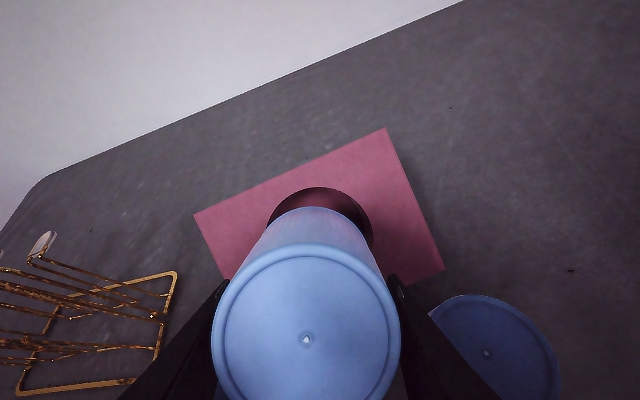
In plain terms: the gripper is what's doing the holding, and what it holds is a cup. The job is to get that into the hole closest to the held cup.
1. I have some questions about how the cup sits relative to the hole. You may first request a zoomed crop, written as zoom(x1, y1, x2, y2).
zoom(170, 30, 540, 400)
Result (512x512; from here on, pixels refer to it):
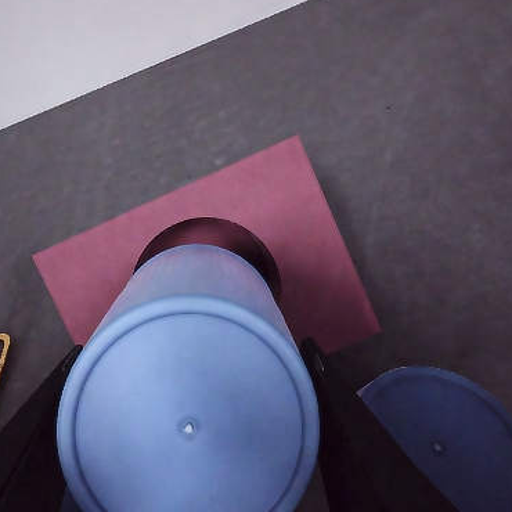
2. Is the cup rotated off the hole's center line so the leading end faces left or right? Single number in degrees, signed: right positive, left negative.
0
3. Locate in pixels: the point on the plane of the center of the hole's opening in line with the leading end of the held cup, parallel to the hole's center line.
[197, 314]
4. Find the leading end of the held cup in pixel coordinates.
[197, 324]
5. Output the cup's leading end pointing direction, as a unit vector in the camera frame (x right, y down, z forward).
[-0.01, 0.05, 1.00]
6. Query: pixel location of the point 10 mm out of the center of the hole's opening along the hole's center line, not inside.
[206, 296]
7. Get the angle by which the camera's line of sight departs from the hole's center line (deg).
13
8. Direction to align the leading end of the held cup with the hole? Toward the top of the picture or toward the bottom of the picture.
Up
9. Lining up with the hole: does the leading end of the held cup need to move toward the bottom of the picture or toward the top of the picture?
Up
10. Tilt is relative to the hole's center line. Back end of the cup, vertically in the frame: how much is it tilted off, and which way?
6°, up
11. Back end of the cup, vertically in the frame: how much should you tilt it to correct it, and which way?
6°, down
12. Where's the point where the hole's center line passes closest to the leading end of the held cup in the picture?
[206, 300]
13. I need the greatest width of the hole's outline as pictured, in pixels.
151
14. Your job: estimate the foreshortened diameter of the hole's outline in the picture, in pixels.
148
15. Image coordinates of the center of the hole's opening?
[206, 292]
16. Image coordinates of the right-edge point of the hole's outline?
[281, 292]
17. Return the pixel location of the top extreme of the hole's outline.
[206, 217]
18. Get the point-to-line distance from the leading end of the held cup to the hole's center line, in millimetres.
13.7
